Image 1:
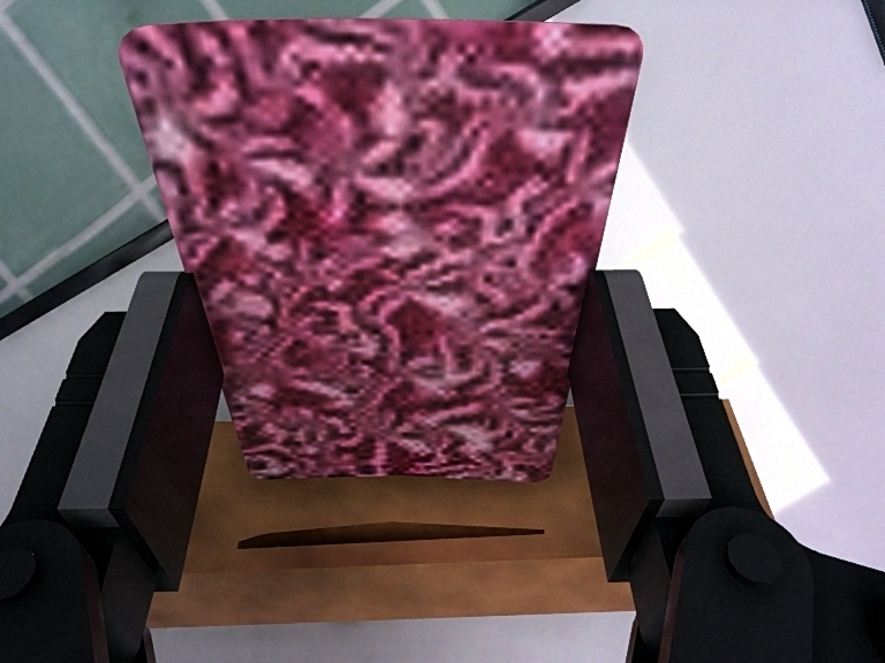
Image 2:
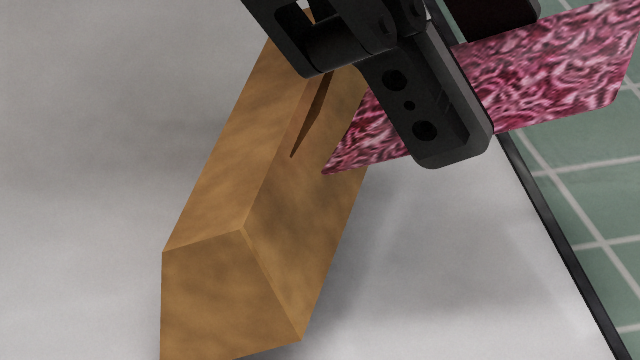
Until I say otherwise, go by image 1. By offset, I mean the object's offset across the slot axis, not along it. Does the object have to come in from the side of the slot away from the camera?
Yes
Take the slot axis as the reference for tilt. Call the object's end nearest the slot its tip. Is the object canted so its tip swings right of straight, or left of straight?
Left
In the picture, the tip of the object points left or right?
left
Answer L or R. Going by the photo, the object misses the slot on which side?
R
